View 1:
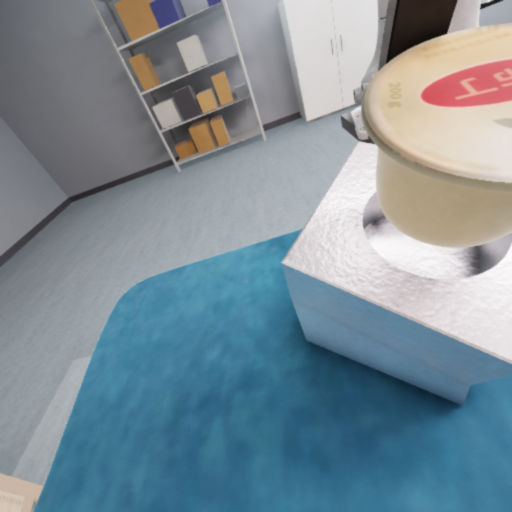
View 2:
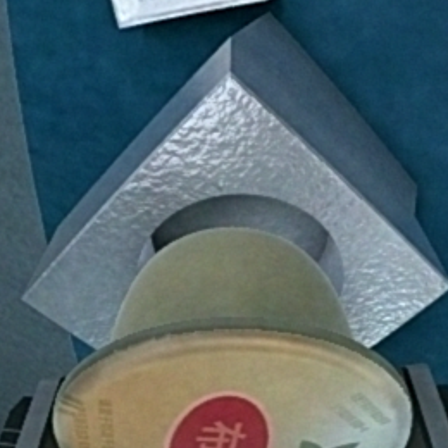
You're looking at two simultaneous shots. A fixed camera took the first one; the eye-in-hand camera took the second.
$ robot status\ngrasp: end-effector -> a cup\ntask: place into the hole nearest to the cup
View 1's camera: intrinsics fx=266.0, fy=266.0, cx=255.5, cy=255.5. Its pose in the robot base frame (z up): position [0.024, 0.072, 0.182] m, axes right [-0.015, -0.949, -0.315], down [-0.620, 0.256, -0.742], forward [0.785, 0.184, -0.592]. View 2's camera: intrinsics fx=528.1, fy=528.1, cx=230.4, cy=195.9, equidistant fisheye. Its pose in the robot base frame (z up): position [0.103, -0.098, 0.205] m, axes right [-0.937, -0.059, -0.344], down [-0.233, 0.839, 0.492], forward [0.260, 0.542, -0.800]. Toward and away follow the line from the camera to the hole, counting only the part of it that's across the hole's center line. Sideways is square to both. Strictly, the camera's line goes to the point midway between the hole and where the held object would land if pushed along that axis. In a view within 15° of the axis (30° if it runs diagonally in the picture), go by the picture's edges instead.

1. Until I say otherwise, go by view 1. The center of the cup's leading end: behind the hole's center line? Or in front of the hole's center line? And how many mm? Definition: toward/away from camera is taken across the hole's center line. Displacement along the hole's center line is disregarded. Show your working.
View 1: leading end at [442, 199], hole at [431, 221]
View 2: leading end at [231, 303], hole at [240, 285]
Let g be the gap along the axis, d the offset away from view 1's camera, and s the offset to the right in view 1
s ≈ -0.3 mm
In view 1 it looks 10.5 mm out along the axis: 0.66 g + 0.75 d = 10.5
In view 2 it looks 5.0 mm out along the axis: 0.61 g - 0.59 d - 0.52 s = 5.0
Solving: g = 11.6 mm, d = 3.8 mm
So: Behind, 3.8 mm
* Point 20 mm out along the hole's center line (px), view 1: [447, 192]
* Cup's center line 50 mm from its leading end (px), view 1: [500, 87]
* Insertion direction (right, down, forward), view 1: [0.21, 0.51, 0.83]
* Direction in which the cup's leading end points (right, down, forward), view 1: [0.24, 0.49, 0.84]
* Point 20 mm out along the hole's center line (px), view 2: [241, 330]
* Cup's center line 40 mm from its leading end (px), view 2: [232, 418]
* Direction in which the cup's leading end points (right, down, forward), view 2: [-0.01, -0.50, 0.87]
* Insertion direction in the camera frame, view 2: [0.00, -0.47, 0.88]
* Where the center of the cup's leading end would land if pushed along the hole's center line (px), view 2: [231, 279]
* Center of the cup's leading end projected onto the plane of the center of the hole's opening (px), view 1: [433, 215]
